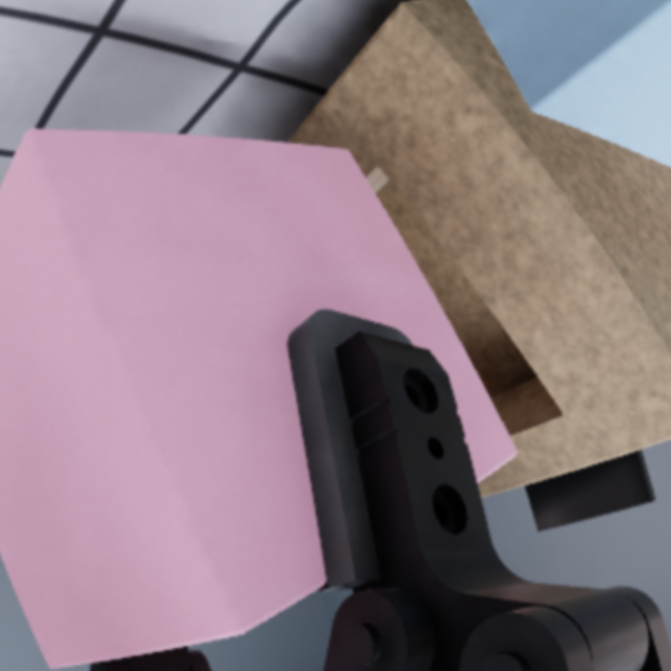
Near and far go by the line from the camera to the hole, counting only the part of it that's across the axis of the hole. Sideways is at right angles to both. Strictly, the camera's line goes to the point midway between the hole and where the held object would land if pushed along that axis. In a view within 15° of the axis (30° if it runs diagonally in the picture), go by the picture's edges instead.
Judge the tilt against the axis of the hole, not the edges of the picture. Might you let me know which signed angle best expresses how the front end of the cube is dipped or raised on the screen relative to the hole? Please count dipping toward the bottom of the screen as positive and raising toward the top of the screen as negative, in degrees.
+16°

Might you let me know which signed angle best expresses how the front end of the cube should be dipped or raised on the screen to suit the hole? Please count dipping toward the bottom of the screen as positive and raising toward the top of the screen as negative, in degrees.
-16°

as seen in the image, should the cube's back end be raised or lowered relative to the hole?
it should be lowered.

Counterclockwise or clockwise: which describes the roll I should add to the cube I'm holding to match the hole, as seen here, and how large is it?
Clockwise, 2°.

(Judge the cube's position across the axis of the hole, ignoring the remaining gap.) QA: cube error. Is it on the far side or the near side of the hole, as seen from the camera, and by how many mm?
Near side, 9.2 mm

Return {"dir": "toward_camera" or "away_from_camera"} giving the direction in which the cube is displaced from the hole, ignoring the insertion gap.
{"dir": "toward_camera"}

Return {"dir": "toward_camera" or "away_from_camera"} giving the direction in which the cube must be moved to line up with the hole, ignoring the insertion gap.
{"dir": "away_from_camera"}

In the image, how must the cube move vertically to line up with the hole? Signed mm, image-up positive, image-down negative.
-6.3 mm

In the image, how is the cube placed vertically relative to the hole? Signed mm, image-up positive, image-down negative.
+6.3 mm

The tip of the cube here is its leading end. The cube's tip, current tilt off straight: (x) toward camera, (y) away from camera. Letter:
y

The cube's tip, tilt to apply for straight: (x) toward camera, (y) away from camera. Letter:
x

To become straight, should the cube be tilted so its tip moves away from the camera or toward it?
It should be tilted so its tip moves toward the camera.
